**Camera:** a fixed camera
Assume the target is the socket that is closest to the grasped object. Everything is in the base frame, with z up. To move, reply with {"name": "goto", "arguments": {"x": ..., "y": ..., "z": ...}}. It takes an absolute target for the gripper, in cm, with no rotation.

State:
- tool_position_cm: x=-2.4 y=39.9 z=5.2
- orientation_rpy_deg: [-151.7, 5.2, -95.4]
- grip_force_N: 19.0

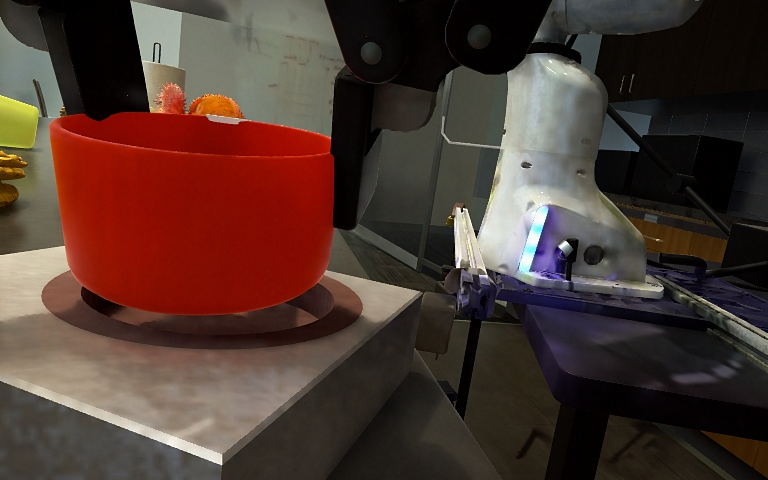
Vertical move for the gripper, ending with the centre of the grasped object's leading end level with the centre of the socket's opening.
{"name": "goto", "arguments": {"x": -2.4, "y": 39.9, "z": 4.4}}
